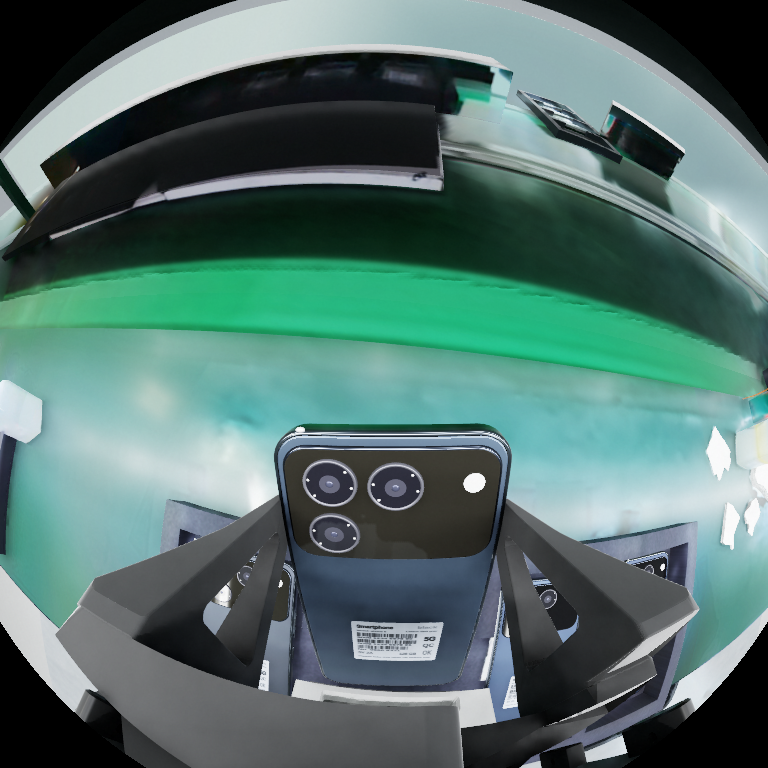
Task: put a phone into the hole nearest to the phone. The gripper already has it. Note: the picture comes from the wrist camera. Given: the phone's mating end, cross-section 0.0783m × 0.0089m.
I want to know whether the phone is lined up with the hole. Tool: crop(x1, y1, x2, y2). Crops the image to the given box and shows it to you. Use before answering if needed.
crop(150, 328, 590, 768)
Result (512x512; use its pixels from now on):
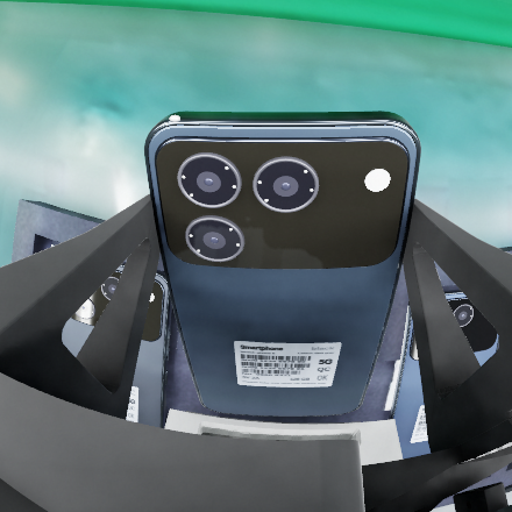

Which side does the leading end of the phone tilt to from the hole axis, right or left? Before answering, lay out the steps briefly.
Leading end at (282, 410)
50 mm back along its center line: (281, 364)
If it were straight, that would be at (296, 366)
The difference has a component of 14.5 px left
At about 2.42 px/mm, that's 14.5 / 2.42 = 6.0 mm
Its rear end leans asin(6.0 / 50) = 7° that way, so its leading end points right
Answer: right

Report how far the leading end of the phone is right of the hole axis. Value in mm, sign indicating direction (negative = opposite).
-4.1

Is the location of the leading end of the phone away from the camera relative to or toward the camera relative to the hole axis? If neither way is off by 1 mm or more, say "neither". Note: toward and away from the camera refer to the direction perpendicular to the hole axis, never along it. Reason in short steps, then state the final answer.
Leading end at (282, 410), hole at (280, 438)
Gap along the axis ≈ 7.3 mm
Pushed straight in, it lands at (280, 415)
Its miss has a component of 22.0 px away from the camera
Scale that way ≈ 1.59 px/mm
Offset = 22.0 / 1.59 = 13.8 mm
Answer: away

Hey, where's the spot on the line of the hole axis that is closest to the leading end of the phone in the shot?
(282, 434)
